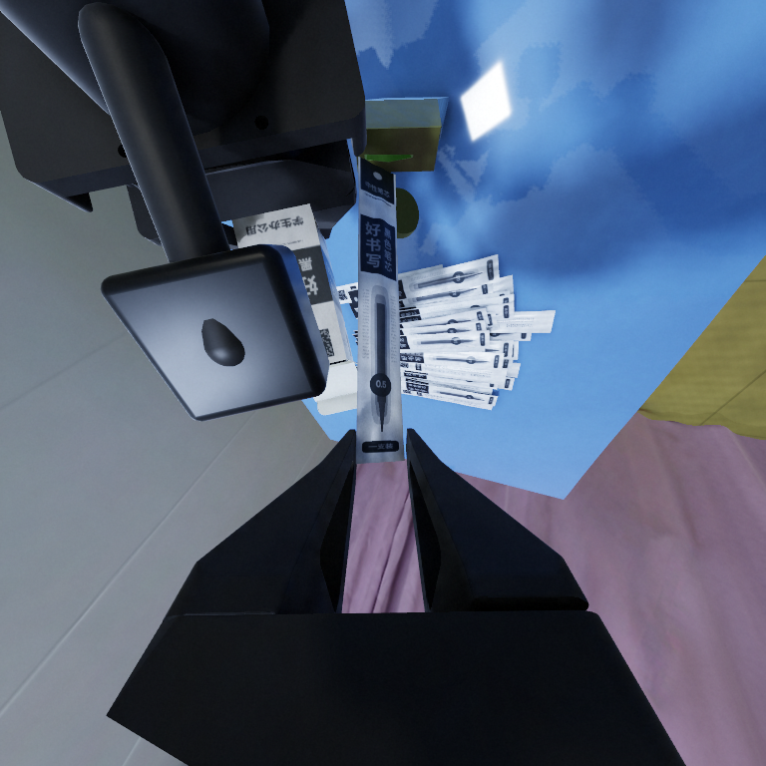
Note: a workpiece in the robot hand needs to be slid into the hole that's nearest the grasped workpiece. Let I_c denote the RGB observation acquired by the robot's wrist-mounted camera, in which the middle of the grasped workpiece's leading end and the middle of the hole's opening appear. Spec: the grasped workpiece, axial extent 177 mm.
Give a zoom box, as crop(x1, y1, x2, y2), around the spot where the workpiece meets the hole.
crop(310, 80, 480, 250)
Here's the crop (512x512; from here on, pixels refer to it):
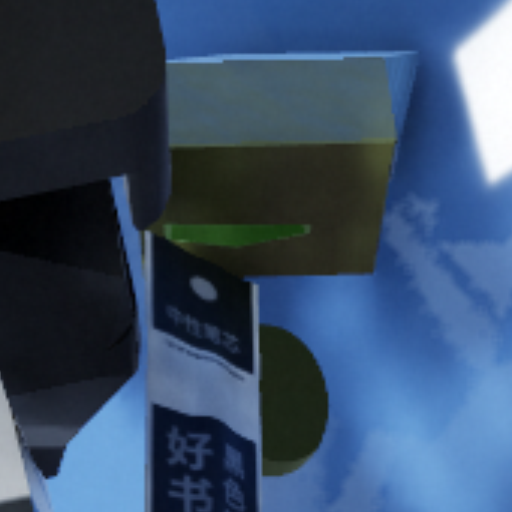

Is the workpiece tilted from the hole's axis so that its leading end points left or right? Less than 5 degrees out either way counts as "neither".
neither

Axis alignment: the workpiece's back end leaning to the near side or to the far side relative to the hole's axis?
far side

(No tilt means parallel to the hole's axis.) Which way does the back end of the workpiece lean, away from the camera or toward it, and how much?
Away from the camera, 6 degrees.

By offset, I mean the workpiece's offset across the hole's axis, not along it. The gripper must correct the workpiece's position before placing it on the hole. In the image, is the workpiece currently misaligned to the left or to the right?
To the left

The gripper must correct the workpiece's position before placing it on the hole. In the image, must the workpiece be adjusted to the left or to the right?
To the right

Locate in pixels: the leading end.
[203, 259]

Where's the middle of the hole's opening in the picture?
[237, 235]

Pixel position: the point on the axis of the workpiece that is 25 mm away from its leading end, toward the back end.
[204, 357]

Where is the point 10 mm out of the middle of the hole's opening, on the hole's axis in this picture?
[238, 268]

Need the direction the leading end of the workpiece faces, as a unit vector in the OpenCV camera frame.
[-0.01, -0.98, 0.21]

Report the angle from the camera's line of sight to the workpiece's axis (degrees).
36

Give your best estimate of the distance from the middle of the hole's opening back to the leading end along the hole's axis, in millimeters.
7

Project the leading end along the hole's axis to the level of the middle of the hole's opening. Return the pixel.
[202, 237]

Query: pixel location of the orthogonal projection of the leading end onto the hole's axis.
[238, 257]

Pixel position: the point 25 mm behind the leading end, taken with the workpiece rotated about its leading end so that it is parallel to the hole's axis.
[205, 345]
